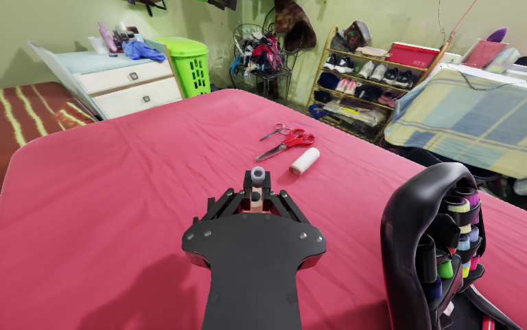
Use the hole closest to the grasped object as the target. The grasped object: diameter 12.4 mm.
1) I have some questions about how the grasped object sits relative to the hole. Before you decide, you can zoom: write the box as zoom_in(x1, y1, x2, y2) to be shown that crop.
zoom_in(200, 130, 300, 230)
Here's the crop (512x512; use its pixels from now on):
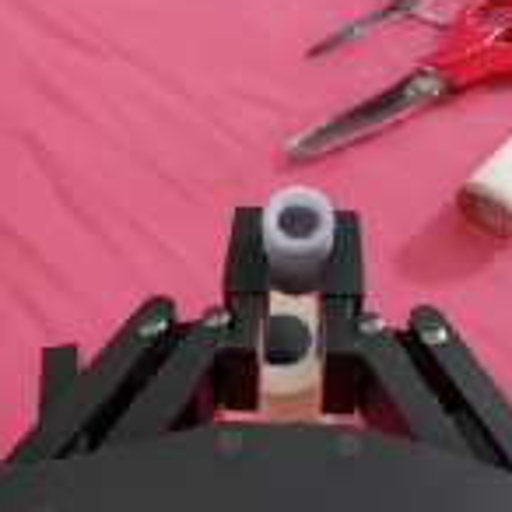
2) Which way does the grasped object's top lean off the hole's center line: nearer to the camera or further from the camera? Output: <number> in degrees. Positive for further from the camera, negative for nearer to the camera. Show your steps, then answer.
Lower end at (295, 267)
20 mm back along its center line: (297, 229)
If it were straight, that would be at (298, 197)
The difference has a component of 27.6 px nearer to the camera
At about 4.16 px/mm, that's 27.6 / 4.16 = 6.6 mm
Its top leans asin(6.6 / 20) = 19° that way, so its lower end points further from the camera
=> -19
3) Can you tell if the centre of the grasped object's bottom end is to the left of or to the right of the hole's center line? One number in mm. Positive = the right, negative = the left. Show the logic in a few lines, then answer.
Lower end at (295, 267), hole at (281, 339)
Gap along the axis ≈ 24.4 mm
Pushed straight in, it lands at (293, 338)
Its miss has a component of 11.7 px to the right
Scale that way ≈ 4.59 px/mm
Offset = 11.7 / 4.59 = 2.5 mm
=> +2.5
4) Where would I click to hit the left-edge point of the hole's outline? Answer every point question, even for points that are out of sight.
(250, 338)
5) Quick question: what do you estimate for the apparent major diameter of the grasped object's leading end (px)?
63
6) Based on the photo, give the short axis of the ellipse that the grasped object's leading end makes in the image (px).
59
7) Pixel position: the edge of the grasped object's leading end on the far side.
(296, 238)
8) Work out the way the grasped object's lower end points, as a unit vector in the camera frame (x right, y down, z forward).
[-0.05, 0.44, 0.90]
